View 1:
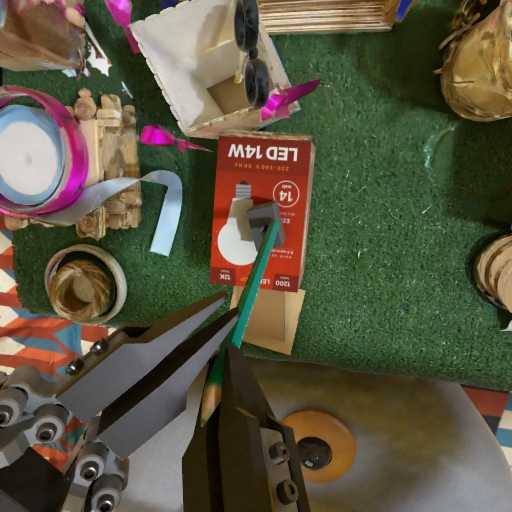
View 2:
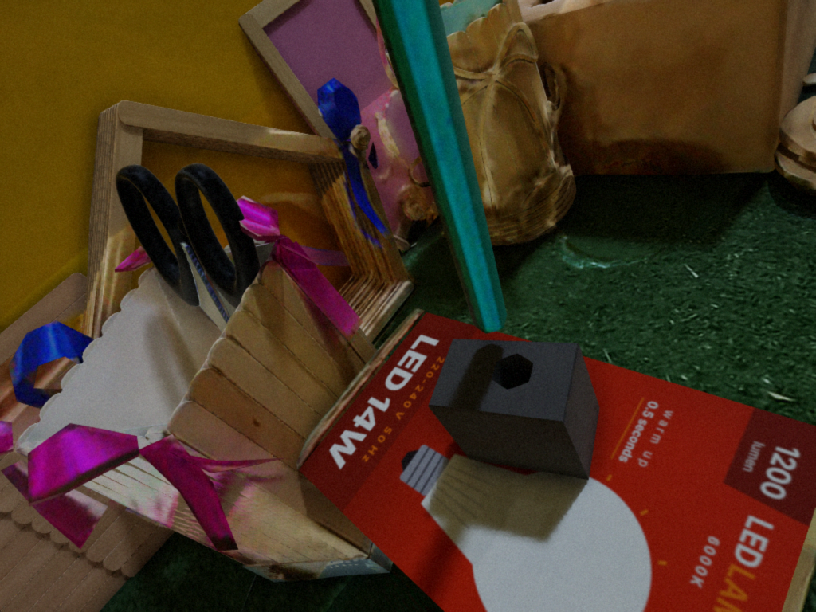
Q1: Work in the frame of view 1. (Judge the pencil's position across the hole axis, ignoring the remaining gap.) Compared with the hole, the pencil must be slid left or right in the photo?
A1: Left

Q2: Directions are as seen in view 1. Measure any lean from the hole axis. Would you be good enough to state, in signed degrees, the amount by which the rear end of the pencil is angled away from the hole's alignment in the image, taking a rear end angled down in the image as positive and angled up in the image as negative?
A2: +10°

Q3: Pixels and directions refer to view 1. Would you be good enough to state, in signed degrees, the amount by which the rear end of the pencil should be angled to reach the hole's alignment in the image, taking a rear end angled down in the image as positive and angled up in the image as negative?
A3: -10°

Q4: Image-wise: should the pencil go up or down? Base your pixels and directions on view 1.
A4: Down

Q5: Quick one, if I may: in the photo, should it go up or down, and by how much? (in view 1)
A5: Down, 6.8 mm

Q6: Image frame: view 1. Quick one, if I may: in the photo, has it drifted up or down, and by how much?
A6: Up, 6.8 mm
